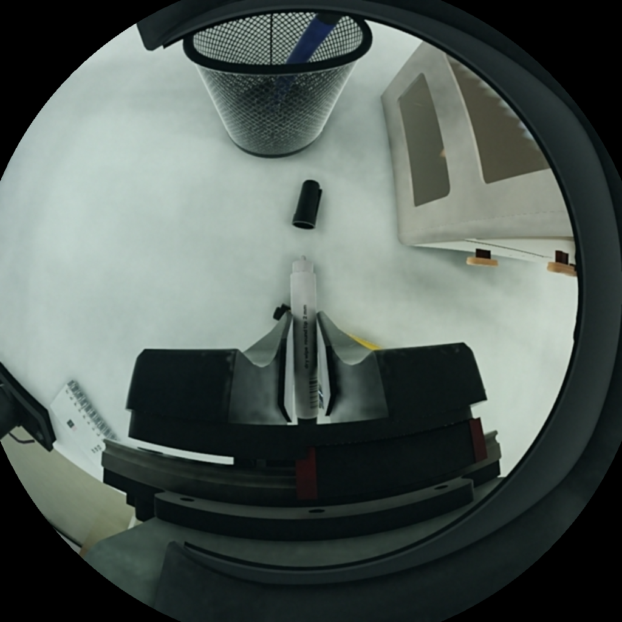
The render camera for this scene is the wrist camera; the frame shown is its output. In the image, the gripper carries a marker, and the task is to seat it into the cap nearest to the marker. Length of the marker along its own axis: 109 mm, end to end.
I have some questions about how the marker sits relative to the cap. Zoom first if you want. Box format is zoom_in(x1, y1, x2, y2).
zoom_in(230, 200, 370, 340)
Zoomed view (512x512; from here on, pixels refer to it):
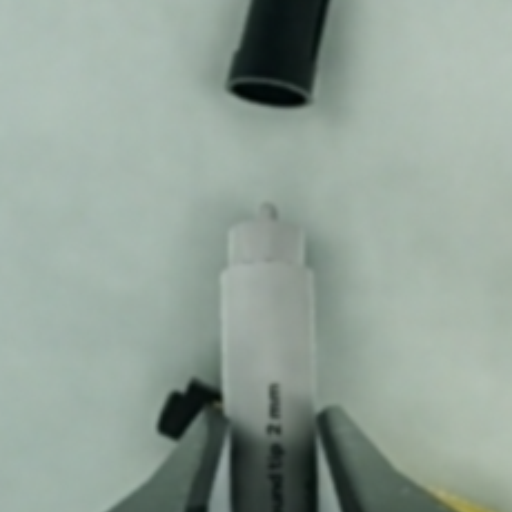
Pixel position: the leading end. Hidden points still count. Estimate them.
[267, 202]
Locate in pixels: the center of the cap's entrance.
[268, 94]
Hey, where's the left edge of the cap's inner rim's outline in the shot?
[230, 88]
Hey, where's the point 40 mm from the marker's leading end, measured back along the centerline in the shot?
[272, 428]
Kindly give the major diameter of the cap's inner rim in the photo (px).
77 px
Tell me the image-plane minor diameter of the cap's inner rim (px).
22 px
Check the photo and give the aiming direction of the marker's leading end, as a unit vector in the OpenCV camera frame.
[-0.03, -0.99, 0.11]
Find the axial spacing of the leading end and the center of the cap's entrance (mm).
20.6 mm
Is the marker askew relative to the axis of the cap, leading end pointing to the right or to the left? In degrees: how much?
left, 10°
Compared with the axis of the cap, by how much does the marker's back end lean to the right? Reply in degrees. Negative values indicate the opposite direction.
10
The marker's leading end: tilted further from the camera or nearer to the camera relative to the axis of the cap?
further
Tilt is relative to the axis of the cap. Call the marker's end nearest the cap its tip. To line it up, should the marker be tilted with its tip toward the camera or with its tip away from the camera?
Tilt it 10° with its tip toward the camera.
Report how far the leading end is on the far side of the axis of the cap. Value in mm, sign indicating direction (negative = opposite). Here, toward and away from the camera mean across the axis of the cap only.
-1.7
